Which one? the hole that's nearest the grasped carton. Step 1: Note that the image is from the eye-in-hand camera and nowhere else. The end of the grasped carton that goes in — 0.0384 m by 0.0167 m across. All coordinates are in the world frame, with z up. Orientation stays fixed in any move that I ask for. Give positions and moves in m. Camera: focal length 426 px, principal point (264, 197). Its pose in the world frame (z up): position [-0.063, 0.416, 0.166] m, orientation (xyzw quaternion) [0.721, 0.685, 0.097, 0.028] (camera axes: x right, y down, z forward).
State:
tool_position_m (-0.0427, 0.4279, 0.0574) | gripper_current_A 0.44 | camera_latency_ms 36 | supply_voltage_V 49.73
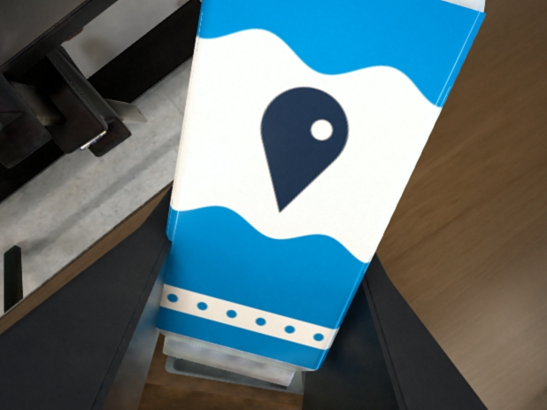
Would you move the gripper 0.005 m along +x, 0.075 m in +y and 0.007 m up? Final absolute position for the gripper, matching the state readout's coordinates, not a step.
(-0.0377, 0.5029, 0.0644)
